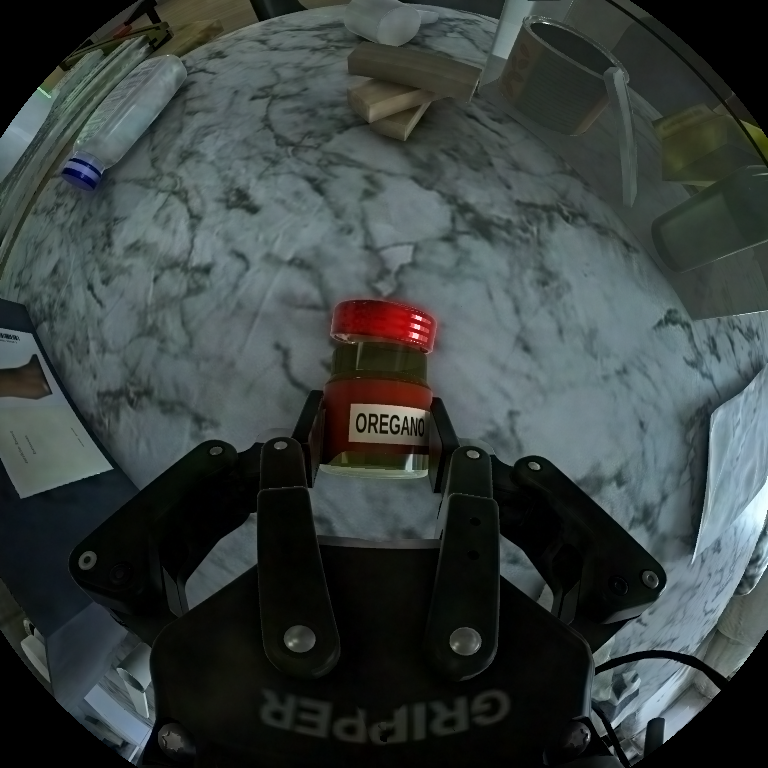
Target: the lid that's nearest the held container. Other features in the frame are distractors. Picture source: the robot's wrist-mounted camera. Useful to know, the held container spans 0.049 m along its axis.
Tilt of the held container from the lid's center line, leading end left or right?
left
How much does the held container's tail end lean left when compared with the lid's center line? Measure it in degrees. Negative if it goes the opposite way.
-6
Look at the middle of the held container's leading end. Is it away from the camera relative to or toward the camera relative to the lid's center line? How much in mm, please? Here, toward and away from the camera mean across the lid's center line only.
Unclear from this view: probably between 7.0 mm toward and 7.0 mm away. A closer look or another angle would help.
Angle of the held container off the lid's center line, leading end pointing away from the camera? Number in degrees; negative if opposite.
13
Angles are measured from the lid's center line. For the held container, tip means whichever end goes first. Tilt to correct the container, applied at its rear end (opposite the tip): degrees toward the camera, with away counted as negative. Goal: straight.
-13°
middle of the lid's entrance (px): (380, 344)
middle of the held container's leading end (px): (379, 358)
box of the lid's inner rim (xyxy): [333, 333, 428, 353]
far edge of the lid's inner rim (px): (380, 349)
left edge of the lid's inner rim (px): (333, 337)
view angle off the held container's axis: 72 degrees
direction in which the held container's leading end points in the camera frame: [0.04, -0.97, 0.23]
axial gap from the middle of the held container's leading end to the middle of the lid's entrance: 5.8 mm
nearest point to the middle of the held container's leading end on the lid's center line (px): (378, 357)
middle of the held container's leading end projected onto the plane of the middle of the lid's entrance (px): (381, 344)
